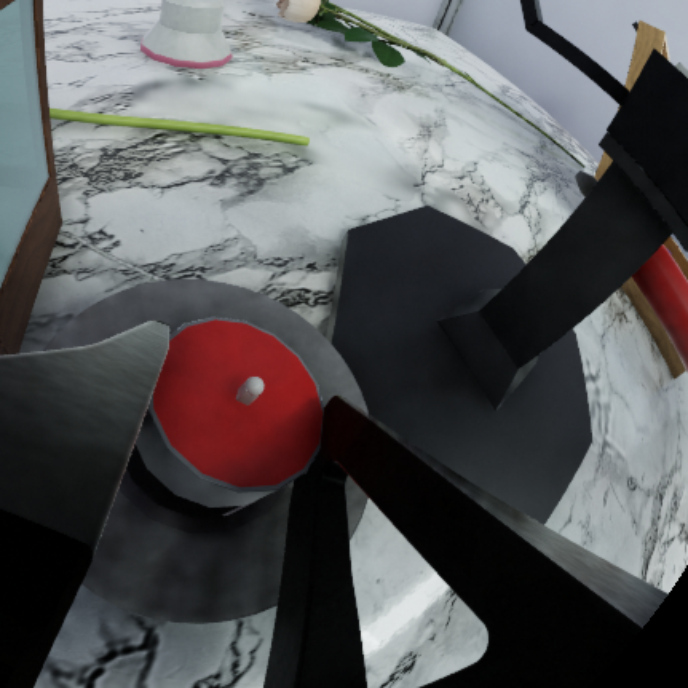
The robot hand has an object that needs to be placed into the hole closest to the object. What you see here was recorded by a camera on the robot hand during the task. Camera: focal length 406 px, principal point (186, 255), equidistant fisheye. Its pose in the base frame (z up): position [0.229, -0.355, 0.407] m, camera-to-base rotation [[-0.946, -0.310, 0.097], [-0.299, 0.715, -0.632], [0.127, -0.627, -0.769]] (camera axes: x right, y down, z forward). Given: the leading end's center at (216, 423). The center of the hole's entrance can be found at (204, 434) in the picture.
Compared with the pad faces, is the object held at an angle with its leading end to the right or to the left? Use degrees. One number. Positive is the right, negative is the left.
0
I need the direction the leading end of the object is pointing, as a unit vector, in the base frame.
[0.15, 0.17, -0.97]
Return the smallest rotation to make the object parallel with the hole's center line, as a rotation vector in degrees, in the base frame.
[-10, 9, 0]
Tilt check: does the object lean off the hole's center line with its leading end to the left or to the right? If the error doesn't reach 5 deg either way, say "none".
Left
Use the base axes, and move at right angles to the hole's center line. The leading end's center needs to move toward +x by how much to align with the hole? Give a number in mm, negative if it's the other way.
1
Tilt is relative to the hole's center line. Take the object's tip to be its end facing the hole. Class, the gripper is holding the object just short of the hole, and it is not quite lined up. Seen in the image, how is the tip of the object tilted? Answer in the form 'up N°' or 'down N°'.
down 7°
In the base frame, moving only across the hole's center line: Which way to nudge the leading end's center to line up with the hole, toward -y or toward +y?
+y
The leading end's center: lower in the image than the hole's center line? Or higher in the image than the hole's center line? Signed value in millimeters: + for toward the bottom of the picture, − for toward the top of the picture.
-1
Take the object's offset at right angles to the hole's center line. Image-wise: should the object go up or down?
Down
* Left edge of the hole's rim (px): (118, 430)
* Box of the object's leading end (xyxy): [130, 349, 291, 507]
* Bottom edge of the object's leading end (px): (223, 508)
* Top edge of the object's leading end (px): (210, 350)
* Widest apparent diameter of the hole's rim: 169 px
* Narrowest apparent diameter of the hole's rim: 157 px
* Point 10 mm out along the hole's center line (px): (212, 422)
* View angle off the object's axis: 32 deg
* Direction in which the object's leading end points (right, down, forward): [-0.32, 0.69, 0.65]
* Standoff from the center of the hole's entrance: 6 mm
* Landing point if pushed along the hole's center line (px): (211, 430)
